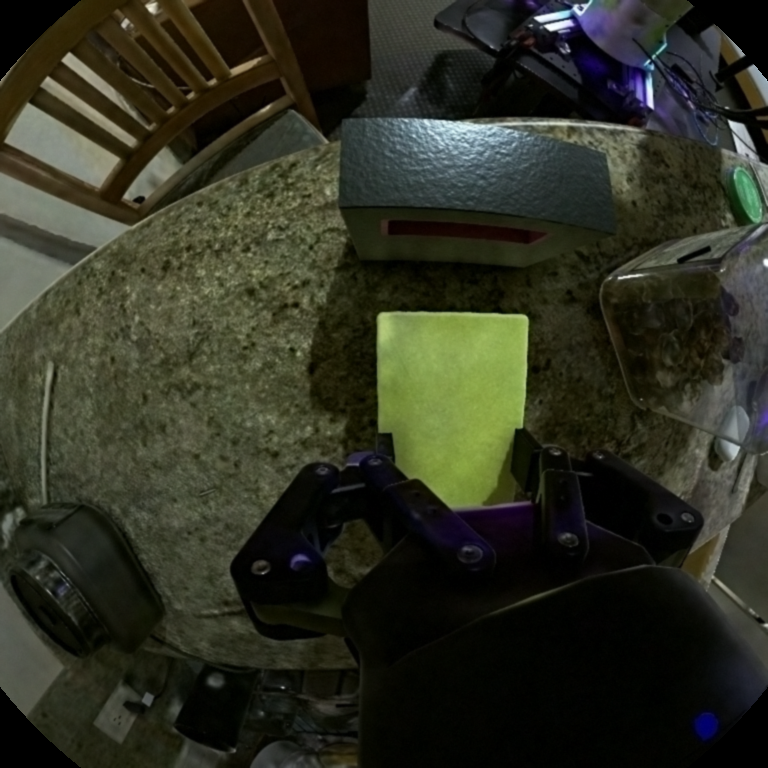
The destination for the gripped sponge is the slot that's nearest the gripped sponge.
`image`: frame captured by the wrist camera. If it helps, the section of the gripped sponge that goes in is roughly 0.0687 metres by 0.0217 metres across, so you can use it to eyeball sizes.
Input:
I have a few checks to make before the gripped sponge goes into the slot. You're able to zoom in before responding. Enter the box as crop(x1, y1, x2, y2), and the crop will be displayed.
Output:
crop(230, 70, 680, 520)
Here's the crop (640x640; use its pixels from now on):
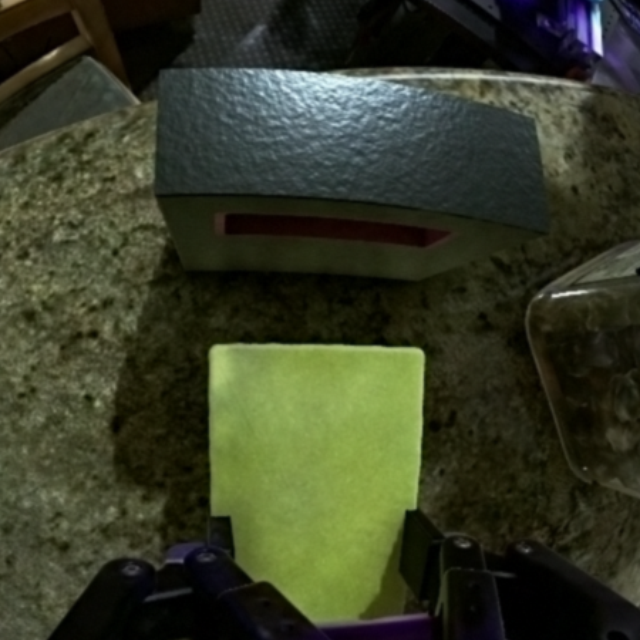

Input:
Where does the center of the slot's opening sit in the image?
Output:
(337, 229)

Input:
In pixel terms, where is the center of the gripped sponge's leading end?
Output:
(315, 344)

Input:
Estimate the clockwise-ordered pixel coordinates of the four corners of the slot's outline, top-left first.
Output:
(224, 213), (454, 232), (424, 247), (224, 234)

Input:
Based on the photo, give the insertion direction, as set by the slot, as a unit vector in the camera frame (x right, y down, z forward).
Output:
[0.00, -0.98, -0.18]

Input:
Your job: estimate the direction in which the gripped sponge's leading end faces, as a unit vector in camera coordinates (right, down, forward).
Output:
[-0.01, -0.98, -0.18]

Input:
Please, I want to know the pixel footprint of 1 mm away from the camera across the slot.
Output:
0.8

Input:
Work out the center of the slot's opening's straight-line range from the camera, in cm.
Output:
15.7 cm

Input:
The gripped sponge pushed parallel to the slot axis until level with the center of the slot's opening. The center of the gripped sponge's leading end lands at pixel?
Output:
(315, 232)

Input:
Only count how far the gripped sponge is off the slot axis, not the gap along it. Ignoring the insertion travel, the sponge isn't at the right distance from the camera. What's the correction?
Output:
Bring it closer to the camera.

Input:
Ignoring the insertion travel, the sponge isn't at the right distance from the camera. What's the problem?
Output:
It's too far from the camera.

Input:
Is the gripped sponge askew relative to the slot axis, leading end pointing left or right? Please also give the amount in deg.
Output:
1° left

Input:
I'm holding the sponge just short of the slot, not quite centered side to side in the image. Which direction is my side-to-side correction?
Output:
Rightward.

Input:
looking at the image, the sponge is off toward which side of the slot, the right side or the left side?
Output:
the left side

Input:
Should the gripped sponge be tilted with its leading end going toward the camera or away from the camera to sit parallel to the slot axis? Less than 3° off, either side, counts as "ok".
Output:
ok

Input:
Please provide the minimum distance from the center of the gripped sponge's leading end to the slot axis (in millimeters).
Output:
8.2
